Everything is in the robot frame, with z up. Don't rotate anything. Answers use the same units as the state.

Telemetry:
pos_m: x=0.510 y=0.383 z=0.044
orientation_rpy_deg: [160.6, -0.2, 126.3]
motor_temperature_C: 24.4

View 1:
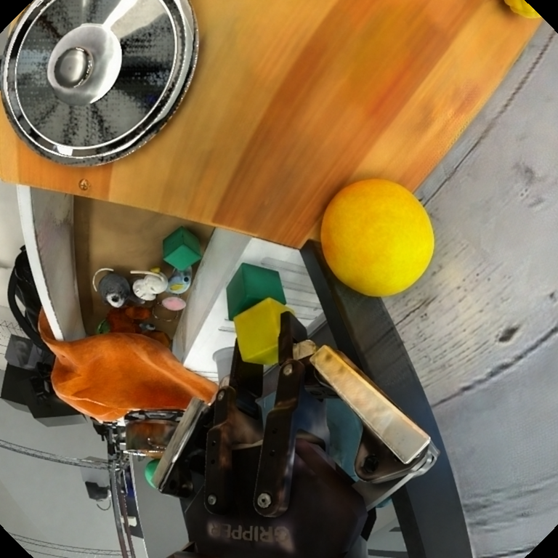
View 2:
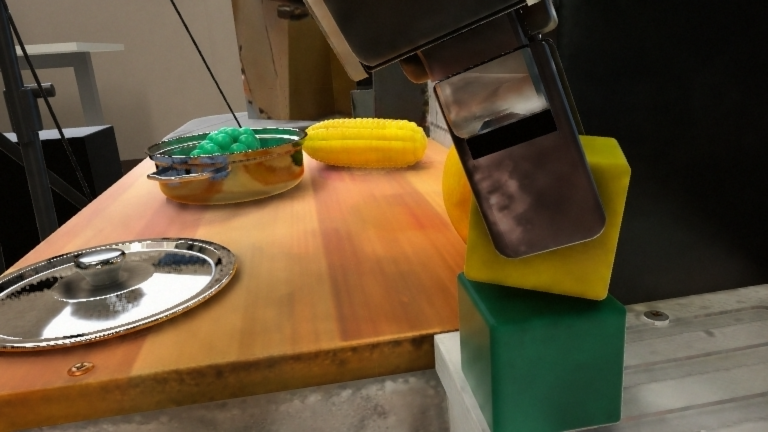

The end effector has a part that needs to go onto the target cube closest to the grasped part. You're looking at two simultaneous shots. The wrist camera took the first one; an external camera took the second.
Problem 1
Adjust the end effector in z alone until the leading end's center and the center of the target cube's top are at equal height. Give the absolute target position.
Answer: x=0.510 y=0.383 z=0.041
